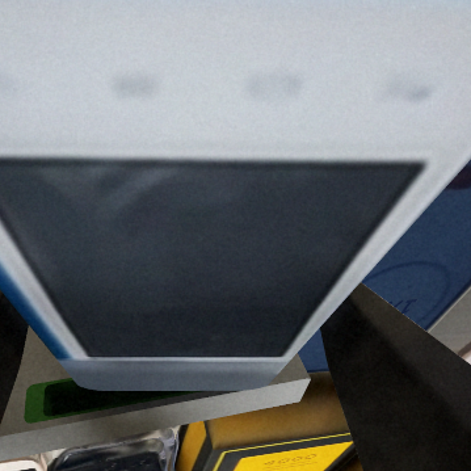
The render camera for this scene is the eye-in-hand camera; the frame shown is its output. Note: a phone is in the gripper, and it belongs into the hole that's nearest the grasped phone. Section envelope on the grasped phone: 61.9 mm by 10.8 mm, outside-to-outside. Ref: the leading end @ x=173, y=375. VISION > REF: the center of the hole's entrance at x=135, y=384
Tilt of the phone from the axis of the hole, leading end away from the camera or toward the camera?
away

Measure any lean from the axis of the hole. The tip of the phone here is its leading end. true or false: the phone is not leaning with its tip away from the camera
false
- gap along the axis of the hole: 7 mm
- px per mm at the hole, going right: 2.8

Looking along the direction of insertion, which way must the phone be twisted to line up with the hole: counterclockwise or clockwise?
counterclockwise

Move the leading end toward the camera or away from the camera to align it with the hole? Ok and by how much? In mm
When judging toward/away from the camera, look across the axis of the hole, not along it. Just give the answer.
away, 1 mm

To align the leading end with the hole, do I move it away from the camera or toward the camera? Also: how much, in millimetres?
away, 1 mm
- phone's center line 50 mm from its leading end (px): x=175, y=316
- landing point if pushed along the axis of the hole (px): x=172, y=386
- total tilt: 15.1 degrees
